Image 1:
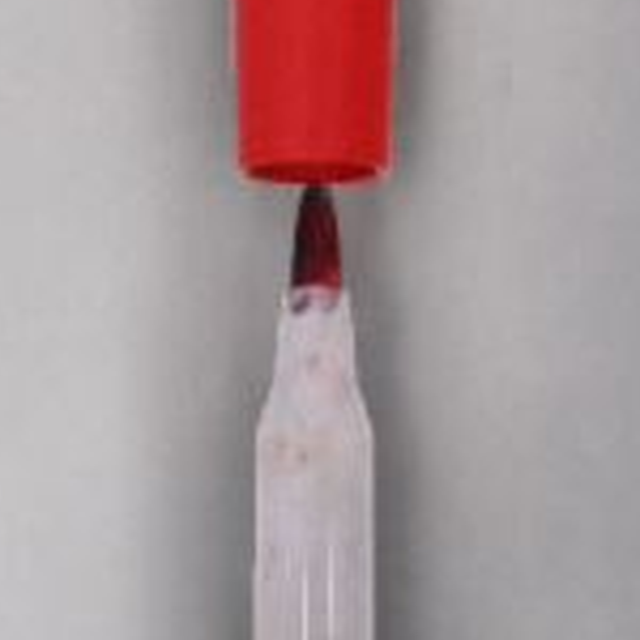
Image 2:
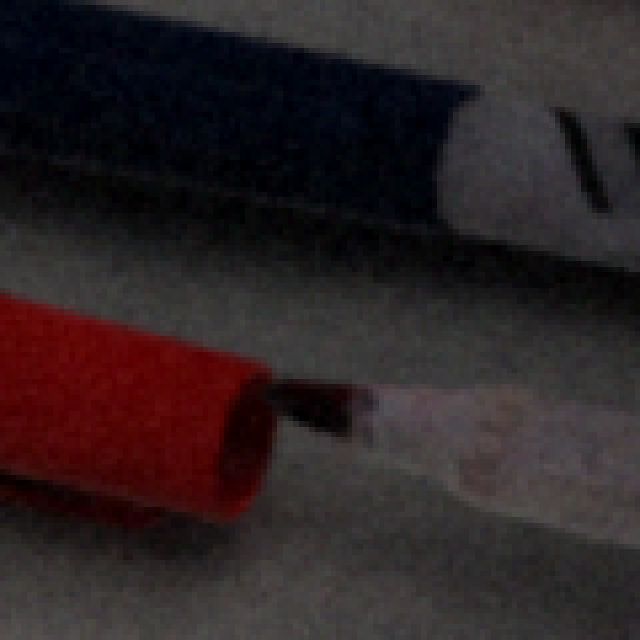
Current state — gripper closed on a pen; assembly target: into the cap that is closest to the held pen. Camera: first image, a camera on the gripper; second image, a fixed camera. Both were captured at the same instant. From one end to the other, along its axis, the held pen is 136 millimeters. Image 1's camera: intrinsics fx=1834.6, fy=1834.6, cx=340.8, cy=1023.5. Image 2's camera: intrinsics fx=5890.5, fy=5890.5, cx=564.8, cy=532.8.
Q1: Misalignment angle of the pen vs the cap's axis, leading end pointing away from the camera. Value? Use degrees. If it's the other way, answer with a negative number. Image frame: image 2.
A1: +1
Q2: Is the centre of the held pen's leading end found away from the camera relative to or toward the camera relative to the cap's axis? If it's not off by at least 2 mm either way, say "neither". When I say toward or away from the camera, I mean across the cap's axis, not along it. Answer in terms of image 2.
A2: toward
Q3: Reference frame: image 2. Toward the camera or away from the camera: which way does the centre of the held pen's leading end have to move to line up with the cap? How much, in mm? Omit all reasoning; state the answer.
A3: away, 2 mm
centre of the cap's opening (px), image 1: [313, 173]
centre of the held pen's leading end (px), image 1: [316, 182]
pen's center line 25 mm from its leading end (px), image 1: [313, 561]
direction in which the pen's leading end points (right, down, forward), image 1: [0.01, -0.96, -0.26]
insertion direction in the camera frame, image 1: [0.00, -0.96, -0.29]
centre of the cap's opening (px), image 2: [247, 443]
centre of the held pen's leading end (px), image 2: [263, 392]
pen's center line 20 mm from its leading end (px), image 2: [544, 457]
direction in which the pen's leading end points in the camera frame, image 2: [-0.92, -0.22, 0.32]
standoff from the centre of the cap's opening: 1 mm
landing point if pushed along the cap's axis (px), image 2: [247, 388]
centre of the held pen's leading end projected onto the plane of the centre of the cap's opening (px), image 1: [316, 163]
